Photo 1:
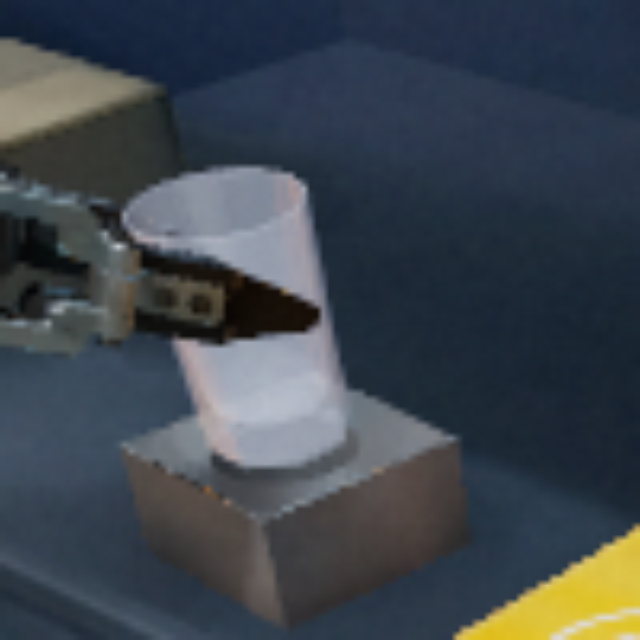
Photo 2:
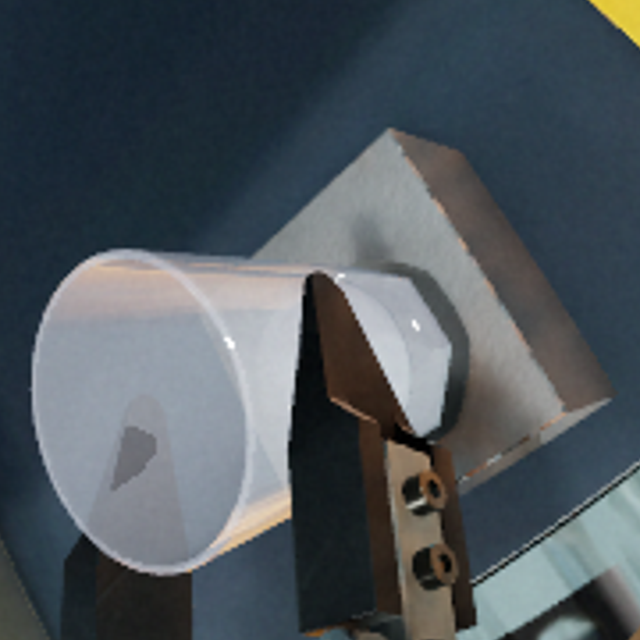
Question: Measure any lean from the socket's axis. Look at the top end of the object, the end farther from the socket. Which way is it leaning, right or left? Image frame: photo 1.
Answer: Left

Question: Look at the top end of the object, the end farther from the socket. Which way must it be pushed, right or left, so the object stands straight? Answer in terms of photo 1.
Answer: Right

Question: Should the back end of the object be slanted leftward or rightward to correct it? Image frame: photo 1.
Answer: It should be slanted rightward.
